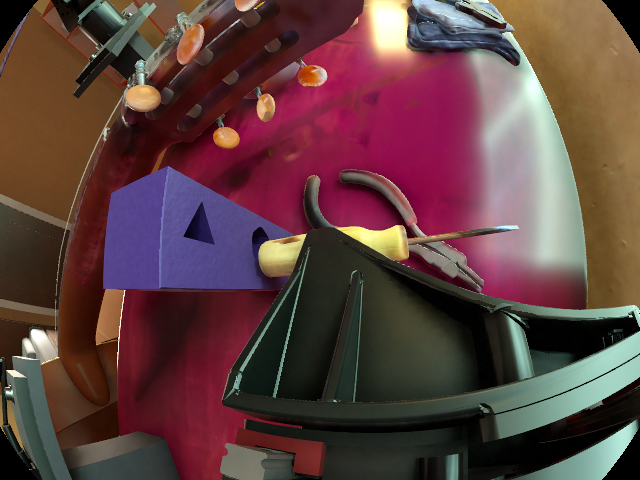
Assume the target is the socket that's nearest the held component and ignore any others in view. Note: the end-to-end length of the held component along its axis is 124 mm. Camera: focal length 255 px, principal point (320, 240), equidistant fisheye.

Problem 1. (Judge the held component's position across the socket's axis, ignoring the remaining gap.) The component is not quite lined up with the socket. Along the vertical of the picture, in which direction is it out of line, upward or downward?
Downward
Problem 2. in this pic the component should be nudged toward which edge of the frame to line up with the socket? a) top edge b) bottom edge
a
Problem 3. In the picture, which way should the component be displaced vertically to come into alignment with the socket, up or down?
Up
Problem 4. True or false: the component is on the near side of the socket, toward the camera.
True
